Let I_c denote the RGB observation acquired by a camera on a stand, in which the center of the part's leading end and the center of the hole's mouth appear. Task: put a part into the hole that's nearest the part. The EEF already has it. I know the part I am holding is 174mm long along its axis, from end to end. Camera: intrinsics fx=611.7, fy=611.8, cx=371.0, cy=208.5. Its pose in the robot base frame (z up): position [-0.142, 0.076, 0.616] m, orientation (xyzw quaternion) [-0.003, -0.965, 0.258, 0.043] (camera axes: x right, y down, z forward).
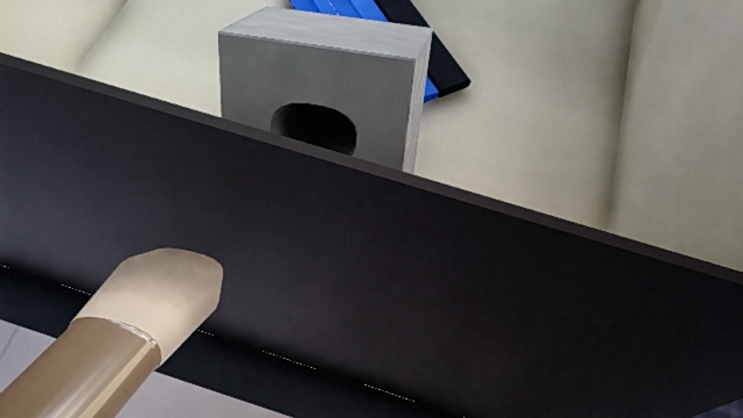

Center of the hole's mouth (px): (313, 134)
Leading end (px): (187, 264)
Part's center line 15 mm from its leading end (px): (135, 321)
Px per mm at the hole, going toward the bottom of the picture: 3.8
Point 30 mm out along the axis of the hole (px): (271, 187)
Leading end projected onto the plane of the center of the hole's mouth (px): (304, 127)
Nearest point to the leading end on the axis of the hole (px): (201, 275)
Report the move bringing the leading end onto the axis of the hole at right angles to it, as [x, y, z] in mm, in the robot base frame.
[-2.1, 1.3, -1.0]
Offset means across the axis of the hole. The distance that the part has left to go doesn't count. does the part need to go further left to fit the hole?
no
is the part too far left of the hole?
yes
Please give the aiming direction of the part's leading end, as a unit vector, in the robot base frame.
[-0.27, -0.81, -0.52]
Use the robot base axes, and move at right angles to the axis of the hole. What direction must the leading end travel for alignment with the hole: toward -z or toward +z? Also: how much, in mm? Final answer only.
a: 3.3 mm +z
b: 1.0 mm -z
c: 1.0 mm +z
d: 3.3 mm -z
b
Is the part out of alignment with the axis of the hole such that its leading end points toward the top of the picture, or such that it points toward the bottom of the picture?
Down
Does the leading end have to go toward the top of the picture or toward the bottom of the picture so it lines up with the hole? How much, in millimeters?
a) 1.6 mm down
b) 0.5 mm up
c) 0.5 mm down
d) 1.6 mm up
a
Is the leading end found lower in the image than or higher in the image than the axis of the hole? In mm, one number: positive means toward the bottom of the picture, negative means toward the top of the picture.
-1.6
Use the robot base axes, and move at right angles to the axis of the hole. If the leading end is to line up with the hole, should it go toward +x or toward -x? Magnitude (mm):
2.1 mm -x
